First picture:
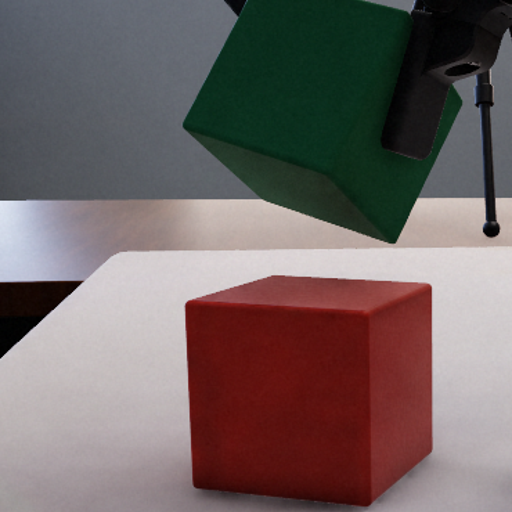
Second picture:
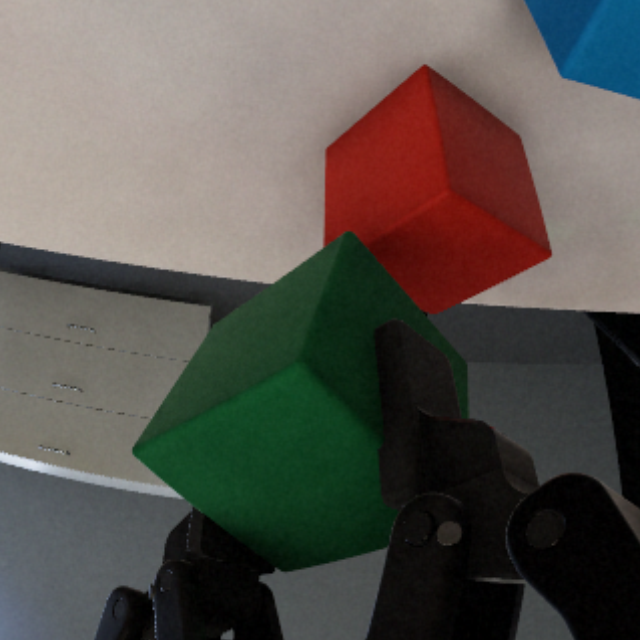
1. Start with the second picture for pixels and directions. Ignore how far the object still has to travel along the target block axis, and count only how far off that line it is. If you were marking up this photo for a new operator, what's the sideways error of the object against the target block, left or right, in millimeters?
Left, 29.3 mm

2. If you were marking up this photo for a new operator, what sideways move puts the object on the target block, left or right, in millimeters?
Right, 29.3 mm

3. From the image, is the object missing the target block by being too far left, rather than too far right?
Yes

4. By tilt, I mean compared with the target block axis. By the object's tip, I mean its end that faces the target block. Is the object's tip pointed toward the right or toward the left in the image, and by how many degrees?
Toward the right, 6°

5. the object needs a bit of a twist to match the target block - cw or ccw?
ccw

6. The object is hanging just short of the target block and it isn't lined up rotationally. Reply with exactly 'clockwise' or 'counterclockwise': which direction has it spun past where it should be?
clockwise

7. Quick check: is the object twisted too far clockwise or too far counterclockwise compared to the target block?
clockwise

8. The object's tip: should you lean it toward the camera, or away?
toward

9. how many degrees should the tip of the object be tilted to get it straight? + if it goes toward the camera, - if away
+32°
